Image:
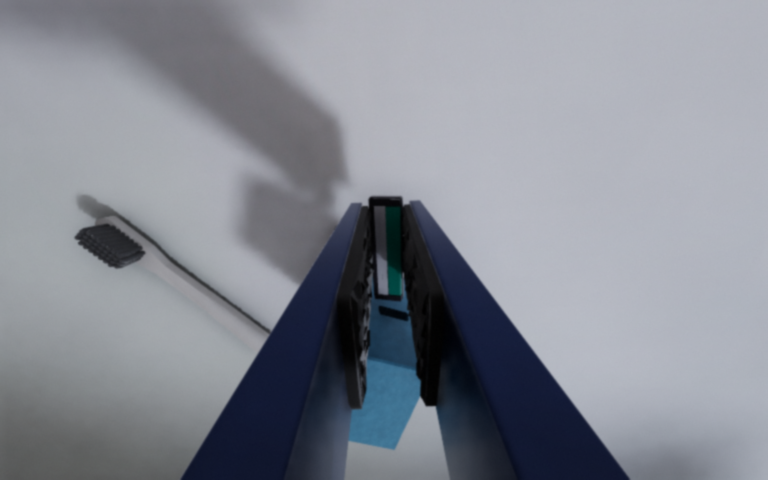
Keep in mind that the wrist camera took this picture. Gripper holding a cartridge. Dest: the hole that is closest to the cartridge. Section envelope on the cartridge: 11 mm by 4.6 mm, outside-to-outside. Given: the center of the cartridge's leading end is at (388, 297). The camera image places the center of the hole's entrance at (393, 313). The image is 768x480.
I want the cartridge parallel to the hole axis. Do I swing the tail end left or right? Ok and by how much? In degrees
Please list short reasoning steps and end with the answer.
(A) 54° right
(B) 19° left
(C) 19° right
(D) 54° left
Leading end at (388, 297)
30 mm back along its center line: (386, 221)
If it were straight, that would be at (416, 223)
The difference has a component of 28.2 px left
At about 2.94 px/mm, that's 28.2 / 2.94 = 9.6 mm
Its tail end leans asin(9.6 / 30) = 19° that way, so its leading end points right
Answer: C
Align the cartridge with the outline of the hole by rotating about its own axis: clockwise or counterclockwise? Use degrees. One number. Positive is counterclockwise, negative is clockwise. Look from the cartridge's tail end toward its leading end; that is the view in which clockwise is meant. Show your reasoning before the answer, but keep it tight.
Across its leading end, its midline runs from (374, 295) to (403, 298)
Matched to the hole, that would run from (374, 298) to (403, 296)
So it's rolled about 15° clockwise
Answer: 15
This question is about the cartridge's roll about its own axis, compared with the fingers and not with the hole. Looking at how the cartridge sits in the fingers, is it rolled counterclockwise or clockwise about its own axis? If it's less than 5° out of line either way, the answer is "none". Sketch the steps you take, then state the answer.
Across its leading end, its midline runs from (374, 295) to (403, 298)
Square in the fingers, that would run from (374, 297) to (403, 296)
So it's rolled about 14° clockwise
Answer: Clockwise
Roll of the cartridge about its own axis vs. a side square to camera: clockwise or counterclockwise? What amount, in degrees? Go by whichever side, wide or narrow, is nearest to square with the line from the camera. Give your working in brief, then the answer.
Across its leading end, its midline runs from (374, 295) to (403, 298)
Square to the camera, that would run from (374, 297) to (403, 296)
So it's rolled about 13° clockwise
Answer: 13° clockwise
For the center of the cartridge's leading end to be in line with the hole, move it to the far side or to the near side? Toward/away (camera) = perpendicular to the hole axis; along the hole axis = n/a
Far side
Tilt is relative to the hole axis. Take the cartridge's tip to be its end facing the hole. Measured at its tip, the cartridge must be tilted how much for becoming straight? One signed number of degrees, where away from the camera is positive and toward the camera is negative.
-9°
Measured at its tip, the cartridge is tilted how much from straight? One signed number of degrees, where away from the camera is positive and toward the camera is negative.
+9°
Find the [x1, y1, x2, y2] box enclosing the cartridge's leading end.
[374, 292, 403, 302]
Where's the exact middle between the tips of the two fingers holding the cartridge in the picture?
(386, 239)
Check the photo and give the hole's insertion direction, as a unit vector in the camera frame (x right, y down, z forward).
[-0.31, 0.91, 0.28]
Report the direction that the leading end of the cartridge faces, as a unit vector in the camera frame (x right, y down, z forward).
[0.04, 0.93, 0.37]
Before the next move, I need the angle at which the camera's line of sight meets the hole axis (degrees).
59
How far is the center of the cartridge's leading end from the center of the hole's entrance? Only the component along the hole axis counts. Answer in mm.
6.5 mm
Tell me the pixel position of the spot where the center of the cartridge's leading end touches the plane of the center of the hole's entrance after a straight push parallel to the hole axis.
(383, 311)
